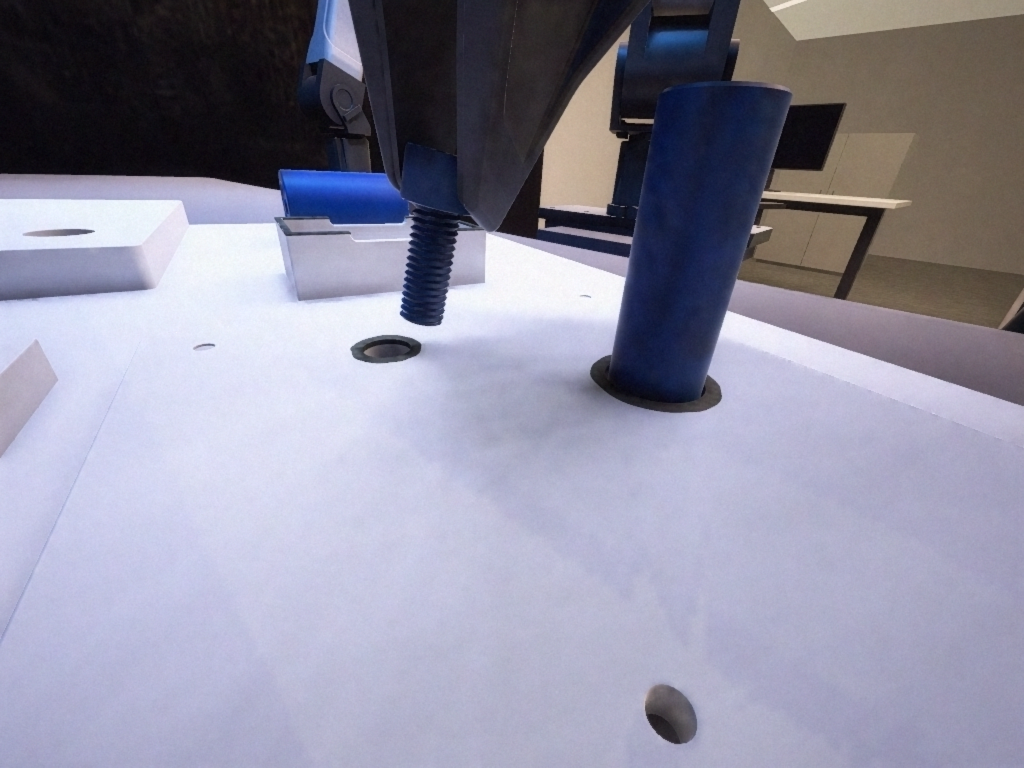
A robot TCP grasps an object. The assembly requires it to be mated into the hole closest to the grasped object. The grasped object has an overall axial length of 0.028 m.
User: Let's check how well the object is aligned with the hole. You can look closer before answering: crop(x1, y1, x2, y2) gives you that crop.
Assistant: crop(310, 160, 570, 420)
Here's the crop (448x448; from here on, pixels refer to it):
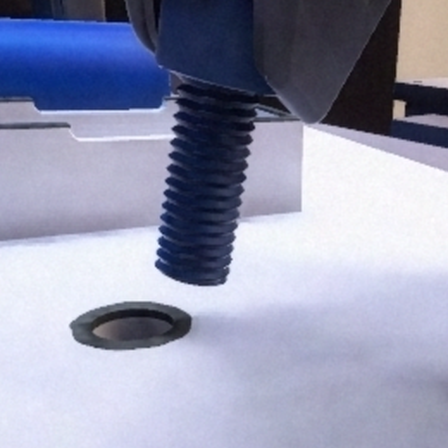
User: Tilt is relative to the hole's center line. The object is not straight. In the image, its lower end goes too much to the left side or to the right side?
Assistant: left
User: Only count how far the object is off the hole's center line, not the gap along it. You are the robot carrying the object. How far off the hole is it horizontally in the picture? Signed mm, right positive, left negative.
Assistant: +7 mm
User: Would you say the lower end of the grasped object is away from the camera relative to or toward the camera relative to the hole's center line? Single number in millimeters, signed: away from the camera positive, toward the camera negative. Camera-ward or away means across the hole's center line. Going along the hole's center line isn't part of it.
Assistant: 0
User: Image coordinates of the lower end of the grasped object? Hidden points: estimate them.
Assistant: x=191, y=273
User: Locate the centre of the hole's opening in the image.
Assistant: x=132, y=323
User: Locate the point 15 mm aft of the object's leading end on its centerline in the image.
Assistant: x=213, y=132
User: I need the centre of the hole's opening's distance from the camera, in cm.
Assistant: 8.2 cm
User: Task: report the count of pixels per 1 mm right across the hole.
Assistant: 9.4
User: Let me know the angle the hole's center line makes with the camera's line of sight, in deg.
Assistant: 67
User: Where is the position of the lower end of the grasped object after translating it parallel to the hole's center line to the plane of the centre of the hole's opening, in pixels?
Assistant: x=194, y=319
